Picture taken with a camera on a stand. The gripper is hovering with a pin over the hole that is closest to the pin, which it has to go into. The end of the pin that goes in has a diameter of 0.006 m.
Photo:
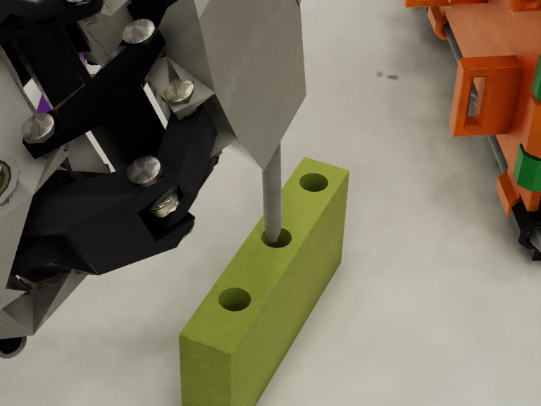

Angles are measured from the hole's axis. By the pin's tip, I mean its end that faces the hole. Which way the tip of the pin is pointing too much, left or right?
It points too much to the right.

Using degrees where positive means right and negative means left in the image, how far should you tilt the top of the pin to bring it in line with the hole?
2°

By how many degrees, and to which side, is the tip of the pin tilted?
2° to the right

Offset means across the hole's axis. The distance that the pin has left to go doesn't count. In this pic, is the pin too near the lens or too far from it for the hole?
Too near

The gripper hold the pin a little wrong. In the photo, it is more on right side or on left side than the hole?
Left side
